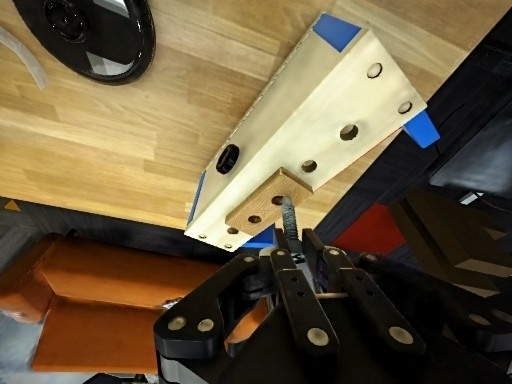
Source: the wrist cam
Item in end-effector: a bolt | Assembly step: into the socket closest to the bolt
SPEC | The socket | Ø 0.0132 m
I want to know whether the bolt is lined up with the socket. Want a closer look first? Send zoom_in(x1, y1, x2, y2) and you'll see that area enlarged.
zoom_in(230, 140, 330, 240)
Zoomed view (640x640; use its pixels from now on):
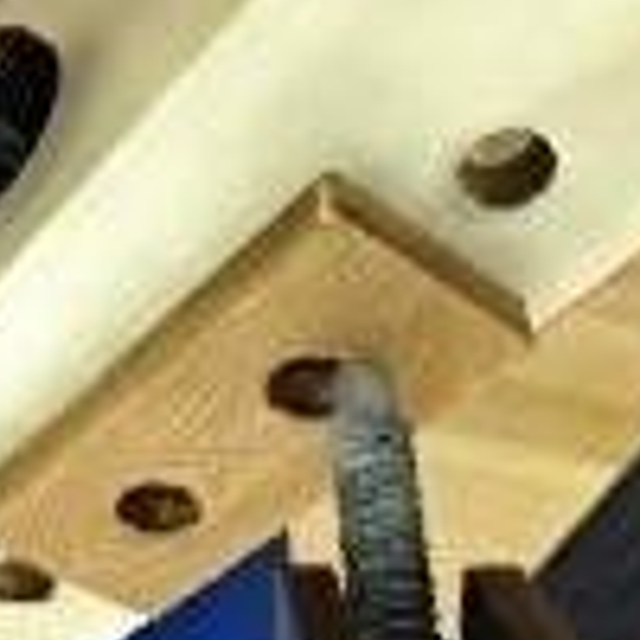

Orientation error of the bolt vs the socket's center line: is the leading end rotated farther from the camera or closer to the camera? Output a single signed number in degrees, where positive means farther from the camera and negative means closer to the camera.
-11

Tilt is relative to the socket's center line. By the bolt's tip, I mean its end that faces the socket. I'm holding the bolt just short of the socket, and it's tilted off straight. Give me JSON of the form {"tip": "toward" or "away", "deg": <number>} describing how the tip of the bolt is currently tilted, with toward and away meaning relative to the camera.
{"tip": "toward", "deg": 11}

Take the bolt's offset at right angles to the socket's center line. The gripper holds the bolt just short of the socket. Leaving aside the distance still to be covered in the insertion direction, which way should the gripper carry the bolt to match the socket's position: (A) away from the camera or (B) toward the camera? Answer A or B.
A

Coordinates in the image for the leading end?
x=363, y=374

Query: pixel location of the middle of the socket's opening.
x=311, y=389

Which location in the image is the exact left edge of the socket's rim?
x=266, y=394

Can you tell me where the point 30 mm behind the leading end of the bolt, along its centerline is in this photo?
x=387, y=573

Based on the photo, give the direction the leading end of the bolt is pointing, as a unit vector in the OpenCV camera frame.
[-0.02, -0.82, 0.57]

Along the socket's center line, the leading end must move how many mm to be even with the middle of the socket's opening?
4.7 mm

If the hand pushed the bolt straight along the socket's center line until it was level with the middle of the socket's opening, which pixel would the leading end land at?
x=359, y=350
